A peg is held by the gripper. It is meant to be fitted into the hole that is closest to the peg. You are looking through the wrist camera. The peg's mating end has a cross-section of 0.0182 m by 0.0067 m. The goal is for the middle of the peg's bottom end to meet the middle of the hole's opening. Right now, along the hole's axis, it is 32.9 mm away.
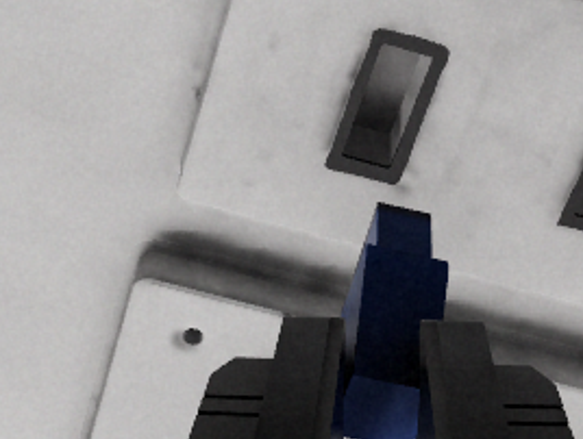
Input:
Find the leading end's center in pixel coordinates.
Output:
(384, 264)
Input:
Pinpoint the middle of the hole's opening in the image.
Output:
(386, 108)
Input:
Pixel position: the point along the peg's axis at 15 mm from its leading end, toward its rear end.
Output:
(383, 346)
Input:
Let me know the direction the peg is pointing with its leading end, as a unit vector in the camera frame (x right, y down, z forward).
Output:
[0.05, -0.63, 0.78]
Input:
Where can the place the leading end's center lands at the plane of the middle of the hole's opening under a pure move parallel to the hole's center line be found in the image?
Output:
(385, 126)
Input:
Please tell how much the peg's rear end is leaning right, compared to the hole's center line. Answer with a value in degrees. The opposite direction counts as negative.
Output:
-1
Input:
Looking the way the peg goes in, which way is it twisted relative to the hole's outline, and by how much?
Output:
Counterclockwise, 3°
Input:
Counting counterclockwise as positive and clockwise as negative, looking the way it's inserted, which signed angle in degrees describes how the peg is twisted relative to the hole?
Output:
3°
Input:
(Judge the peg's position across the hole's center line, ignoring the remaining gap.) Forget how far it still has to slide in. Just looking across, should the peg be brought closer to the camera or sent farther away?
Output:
closer
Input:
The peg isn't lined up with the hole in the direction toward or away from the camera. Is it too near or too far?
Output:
Too far
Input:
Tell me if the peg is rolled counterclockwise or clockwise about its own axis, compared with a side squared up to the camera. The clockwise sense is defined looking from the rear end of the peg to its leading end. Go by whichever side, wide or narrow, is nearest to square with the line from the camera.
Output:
clockwise
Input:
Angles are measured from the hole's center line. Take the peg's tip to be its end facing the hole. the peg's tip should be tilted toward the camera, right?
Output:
no
